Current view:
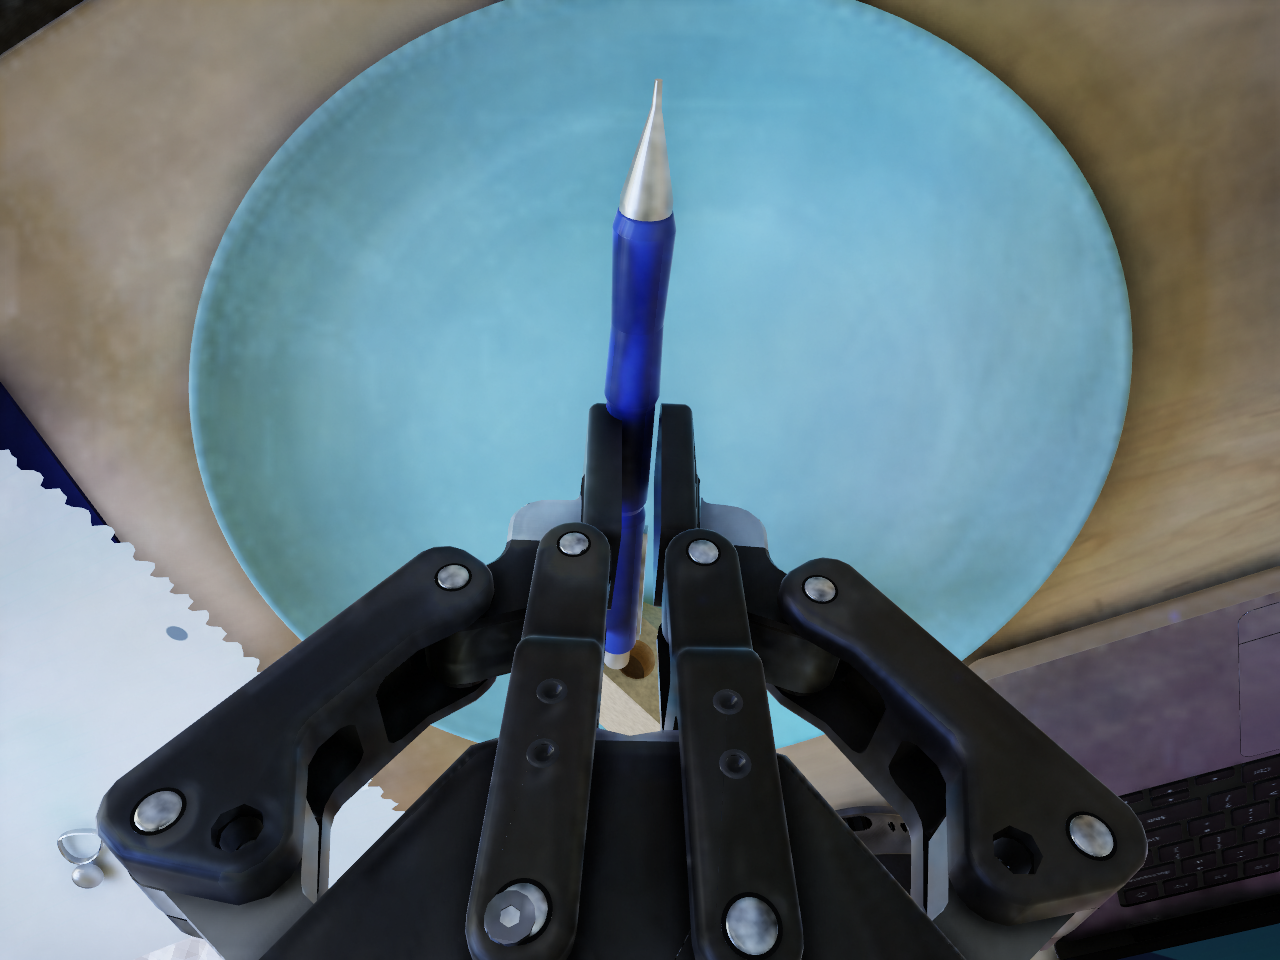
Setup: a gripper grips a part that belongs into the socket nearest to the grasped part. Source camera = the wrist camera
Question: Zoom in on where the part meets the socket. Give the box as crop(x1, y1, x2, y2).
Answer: crop(510, 570, 670, 730)
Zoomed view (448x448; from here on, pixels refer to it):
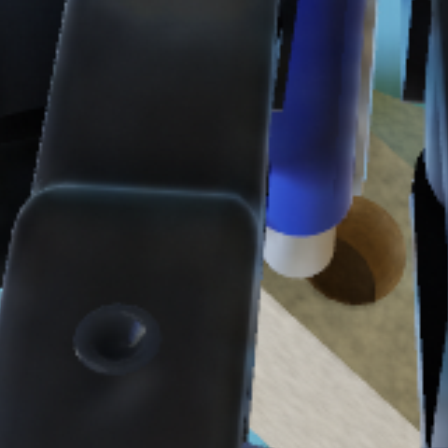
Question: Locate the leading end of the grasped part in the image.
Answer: x=297, y=253
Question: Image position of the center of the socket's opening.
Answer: x=351, y=249
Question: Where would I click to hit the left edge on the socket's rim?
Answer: x=295, y=243
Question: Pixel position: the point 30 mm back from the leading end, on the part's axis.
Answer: x=310, y=45
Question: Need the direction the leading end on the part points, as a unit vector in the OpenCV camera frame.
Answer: [-0.06, 0.75, 0.66]
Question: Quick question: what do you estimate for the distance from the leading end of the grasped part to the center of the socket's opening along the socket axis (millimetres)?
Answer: 11.1 mm
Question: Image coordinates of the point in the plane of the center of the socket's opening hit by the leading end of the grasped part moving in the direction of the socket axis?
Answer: x=269, y=292
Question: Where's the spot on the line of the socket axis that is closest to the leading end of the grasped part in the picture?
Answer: x=381, y=209
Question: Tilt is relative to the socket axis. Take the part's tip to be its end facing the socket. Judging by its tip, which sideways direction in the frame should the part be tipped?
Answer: Left
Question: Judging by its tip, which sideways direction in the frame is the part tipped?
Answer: Right
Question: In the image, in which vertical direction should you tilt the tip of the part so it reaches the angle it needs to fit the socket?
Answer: Up
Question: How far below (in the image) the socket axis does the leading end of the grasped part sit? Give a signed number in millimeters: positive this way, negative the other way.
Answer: 5.4
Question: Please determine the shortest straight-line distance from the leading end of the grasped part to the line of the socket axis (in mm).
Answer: 10.0 mm
